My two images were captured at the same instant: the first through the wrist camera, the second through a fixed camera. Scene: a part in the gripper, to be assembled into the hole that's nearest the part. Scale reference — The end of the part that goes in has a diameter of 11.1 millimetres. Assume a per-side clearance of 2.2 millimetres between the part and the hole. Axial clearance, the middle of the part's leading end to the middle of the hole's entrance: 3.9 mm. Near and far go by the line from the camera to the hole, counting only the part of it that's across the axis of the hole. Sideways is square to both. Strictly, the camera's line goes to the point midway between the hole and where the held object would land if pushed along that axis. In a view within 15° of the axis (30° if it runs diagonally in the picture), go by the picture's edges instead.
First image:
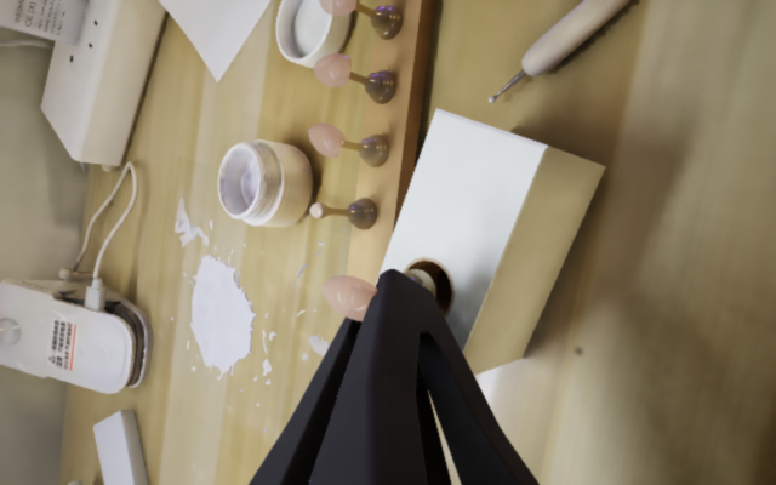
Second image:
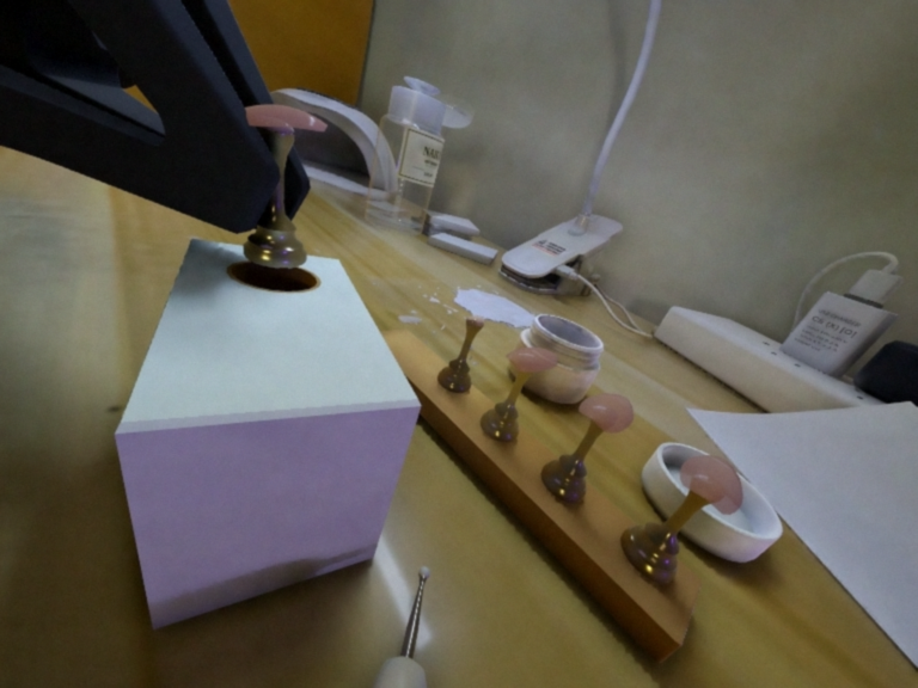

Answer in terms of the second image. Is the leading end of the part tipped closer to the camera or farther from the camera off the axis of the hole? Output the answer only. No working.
Farther
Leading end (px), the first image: (417, 292)
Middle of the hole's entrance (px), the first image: (425, 291)
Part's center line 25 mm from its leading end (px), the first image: (350, 298)
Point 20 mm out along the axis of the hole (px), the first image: (372, 297)
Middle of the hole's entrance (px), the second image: (276, 275)
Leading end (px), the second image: (276, 257)
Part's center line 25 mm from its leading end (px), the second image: (277, 114)
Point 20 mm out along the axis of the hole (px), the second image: (283, 172)
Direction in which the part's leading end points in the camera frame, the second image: [-0.27, 0.83, 0.49]
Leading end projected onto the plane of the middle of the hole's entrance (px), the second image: (274, 275)
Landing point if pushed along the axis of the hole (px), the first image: (426, 291)
